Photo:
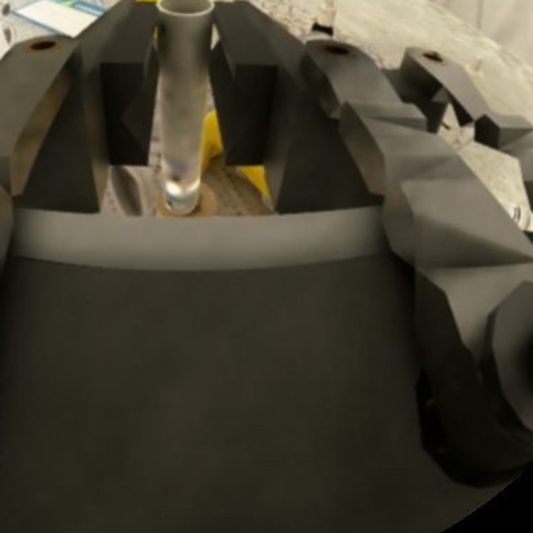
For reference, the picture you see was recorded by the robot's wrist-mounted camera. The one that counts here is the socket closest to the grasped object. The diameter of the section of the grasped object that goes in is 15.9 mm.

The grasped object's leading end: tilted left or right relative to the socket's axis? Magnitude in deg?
Right, 1°
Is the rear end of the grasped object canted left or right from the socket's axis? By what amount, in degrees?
Left, 1°
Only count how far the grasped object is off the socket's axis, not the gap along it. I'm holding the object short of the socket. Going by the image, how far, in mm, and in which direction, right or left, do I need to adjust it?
3 mm, right
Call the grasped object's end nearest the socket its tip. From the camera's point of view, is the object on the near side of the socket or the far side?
The near side.
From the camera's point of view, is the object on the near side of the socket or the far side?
The near side.
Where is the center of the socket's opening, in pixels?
[186, 201]
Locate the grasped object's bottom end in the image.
[180, 204]
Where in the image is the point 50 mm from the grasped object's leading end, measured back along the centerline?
[182, 127]
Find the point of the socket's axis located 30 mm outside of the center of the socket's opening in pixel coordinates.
[189, 160]
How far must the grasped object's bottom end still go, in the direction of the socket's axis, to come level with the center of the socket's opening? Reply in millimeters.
2 mm
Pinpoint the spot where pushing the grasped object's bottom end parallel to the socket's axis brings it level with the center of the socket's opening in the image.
[180, 207]
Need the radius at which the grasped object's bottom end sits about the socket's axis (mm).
5 mm
